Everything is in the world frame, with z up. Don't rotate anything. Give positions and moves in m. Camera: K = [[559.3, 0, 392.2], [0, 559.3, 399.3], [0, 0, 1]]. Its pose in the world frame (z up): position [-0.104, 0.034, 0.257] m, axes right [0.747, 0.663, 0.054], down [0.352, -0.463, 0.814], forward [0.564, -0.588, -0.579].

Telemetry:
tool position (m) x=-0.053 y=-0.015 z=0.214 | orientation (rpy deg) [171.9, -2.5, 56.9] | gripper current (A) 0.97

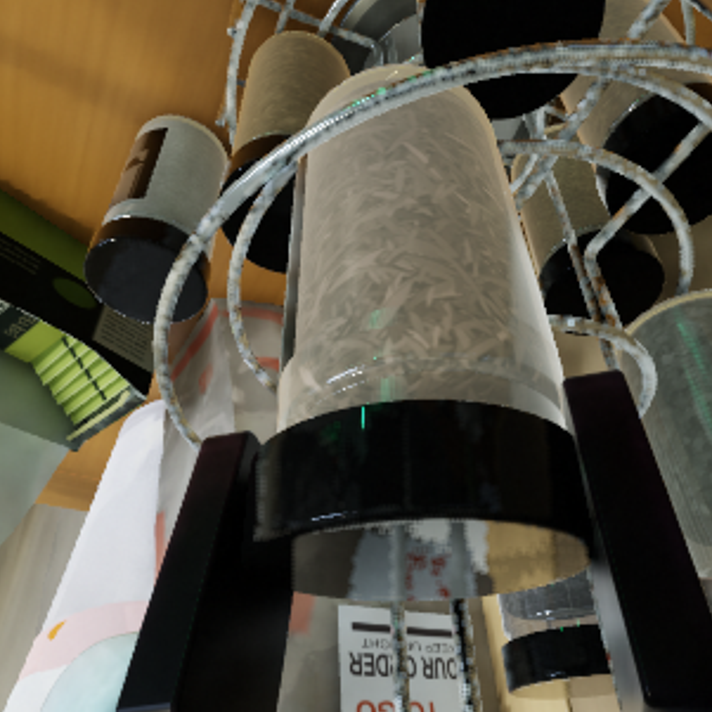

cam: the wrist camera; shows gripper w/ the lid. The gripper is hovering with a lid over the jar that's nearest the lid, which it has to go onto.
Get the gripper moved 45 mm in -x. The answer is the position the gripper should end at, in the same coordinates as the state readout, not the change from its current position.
x=-0.098 y=-0.015 z=0.214
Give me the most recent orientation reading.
[171.9, -2.5, 56.9]
